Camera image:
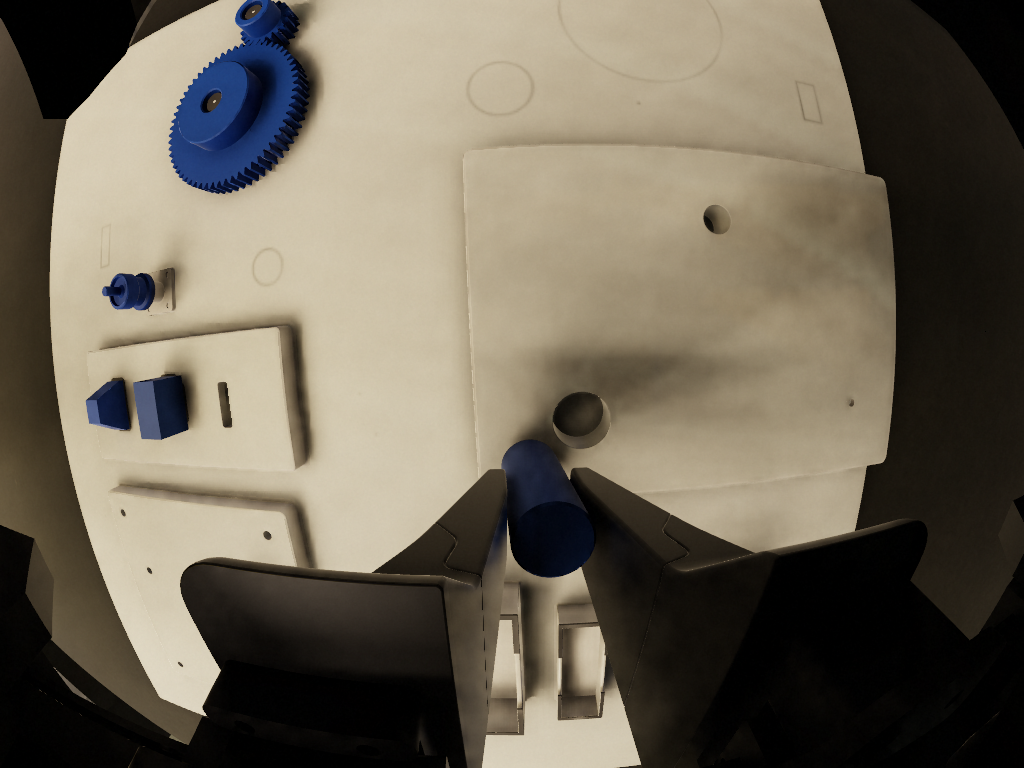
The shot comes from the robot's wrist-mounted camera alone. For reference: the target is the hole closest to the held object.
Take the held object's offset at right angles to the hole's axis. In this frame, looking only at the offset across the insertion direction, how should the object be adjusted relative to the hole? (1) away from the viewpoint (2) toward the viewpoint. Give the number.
2
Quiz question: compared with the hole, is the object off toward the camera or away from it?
Away from it
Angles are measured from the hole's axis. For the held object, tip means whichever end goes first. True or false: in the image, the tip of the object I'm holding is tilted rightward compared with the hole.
False
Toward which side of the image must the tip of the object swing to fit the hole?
Right
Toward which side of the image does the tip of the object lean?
Left
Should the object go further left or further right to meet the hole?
right
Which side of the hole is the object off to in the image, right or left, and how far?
Left, 17.4 mm
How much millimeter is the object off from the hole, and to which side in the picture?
17.4 mm to the left
